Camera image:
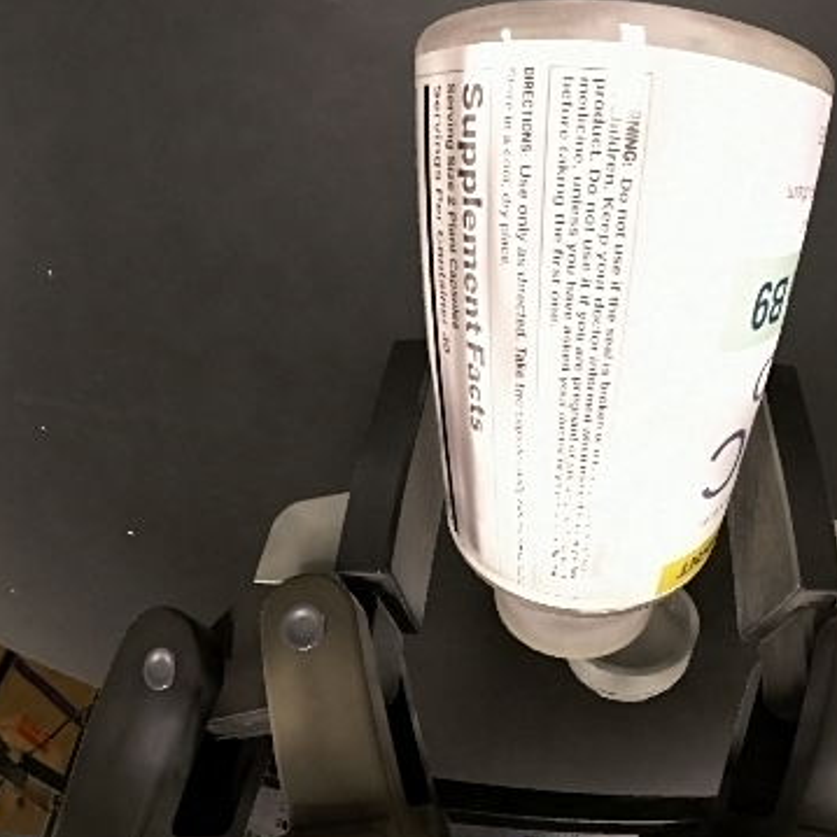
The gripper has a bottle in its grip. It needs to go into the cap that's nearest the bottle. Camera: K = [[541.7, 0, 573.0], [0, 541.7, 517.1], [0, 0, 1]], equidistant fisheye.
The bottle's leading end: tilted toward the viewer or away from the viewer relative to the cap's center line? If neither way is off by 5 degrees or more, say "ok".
ok

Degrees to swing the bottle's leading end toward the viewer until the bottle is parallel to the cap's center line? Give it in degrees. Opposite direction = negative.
1

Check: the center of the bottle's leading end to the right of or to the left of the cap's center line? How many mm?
Left, 14.8 mm

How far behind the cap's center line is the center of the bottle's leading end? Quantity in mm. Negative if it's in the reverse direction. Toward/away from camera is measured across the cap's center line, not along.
-19.6

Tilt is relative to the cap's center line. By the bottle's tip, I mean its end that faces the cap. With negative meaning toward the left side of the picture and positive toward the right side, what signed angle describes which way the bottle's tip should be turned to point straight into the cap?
+4°

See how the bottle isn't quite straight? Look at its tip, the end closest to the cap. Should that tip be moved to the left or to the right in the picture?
Right
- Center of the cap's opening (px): (631, 617)
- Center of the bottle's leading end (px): (574, 591)
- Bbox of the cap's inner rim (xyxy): [571, 572, 691, 668]
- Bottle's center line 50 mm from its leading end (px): (593, 394)
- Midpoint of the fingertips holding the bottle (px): (595, 379)
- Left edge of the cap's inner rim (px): (571, 613)
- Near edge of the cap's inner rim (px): (629, 669)
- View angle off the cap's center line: 37 degrees
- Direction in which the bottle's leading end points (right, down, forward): [-0.06, 0.72, 0.69]
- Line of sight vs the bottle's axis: 38 degrees
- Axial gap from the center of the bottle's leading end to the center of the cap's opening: 34.5 mm
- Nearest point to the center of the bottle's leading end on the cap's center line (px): (642, 533)
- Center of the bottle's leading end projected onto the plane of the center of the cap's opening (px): (574, 671)
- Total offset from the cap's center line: 24.6 mm
